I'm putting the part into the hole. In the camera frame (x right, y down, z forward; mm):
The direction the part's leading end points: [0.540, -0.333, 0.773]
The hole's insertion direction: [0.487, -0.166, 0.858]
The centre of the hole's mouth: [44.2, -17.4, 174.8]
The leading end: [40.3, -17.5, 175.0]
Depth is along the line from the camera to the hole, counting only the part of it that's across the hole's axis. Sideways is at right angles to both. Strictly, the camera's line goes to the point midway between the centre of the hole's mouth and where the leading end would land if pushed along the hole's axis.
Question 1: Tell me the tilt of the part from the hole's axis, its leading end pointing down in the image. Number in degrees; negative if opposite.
-8

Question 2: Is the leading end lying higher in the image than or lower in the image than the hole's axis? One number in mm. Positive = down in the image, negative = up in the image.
-1.1

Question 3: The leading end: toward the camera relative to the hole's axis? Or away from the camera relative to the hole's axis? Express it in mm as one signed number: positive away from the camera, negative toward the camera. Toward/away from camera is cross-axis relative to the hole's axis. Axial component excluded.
3.3

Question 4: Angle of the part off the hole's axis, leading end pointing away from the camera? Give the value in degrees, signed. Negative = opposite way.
-7
